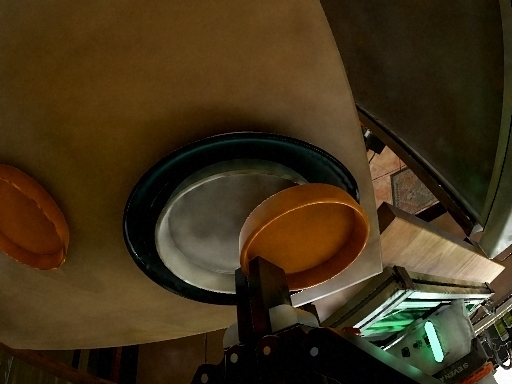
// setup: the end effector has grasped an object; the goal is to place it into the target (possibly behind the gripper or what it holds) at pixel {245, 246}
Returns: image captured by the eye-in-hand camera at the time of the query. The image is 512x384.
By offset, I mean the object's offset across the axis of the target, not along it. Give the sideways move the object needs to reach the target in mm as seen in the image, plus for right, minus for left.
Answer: -27.7 mm
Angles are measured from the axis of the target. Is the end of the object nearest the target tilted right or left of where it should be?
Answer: left
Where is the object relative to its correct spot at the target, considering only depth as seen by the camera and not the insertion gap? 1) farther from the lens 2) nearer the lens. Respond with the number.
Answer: 2
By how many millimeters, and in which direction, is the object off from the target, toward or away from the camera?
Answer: 11.5 mm toward the camera
